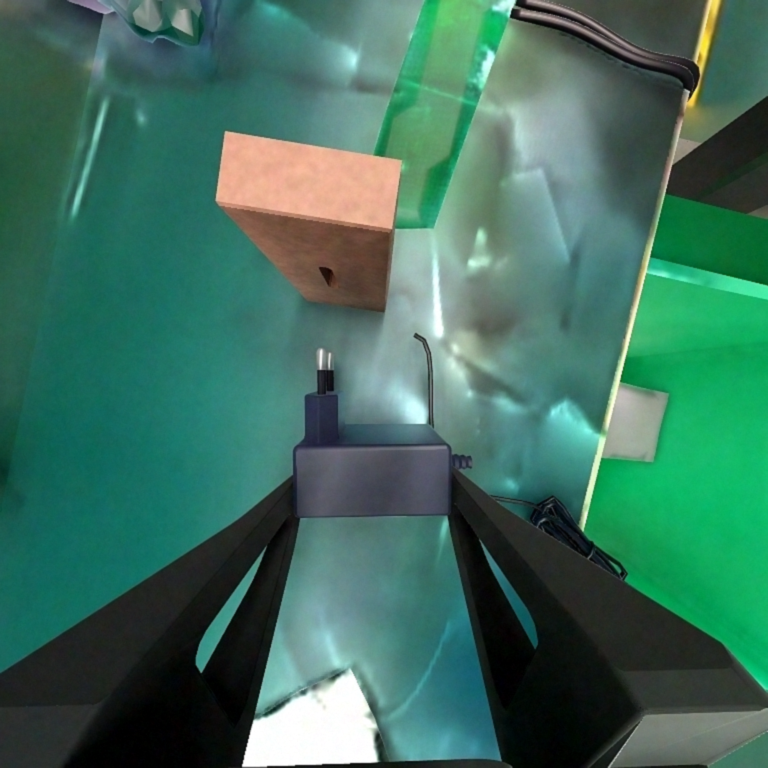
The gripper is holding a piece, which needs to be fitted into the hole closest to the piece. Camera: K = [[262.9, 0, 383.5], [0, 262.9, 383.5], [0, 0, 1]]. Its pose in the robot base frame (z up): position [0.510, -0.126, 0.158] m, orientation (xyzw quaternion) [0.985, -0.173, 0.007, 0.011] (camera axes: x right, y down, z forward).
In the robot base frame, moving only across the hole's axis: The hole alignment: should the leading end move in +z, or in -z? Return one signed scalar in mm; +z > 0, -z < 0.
2.3
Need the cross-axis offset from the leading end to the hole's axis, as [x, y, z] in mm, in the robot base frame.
[-1.8, 0.9, 2.3]
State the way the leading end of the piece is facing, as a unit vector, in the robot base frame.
[0.34, 0.94, 0.02]
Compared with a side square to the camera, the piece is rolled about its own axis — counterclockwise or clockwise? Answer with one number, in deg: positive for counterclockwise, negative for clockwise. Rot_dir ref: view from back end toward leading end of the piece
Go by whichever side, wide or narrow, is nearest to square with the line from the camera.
11
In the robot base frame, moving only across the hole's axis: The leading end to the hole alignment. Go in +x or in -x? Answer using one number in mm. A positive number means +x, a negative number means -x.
-1.8
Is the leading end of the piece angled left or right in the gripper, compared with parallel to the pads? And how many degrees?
0 deg
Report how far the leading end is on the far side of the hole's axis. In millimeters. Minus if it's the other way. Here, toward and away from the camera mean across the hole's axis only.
1.8
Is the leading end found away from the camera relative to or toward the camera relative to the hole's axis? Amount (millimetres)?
1.8 mm away
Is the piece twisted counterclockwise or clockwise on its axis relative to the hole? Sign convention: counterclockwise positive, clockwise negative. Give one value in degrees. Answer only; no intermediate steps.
0
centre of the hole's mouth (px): [330, 278]
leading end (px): [325, 349]
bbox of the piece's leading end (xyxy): [317, 347, 333, 351]
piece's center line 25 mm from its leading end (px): [326, 406]
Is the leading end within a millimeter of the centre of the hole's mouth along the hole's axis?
no
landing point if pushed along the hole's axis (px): [335, 281]
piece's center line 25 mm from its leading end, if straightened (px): [317, 405]
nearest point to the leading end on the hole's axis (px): [320, 348]
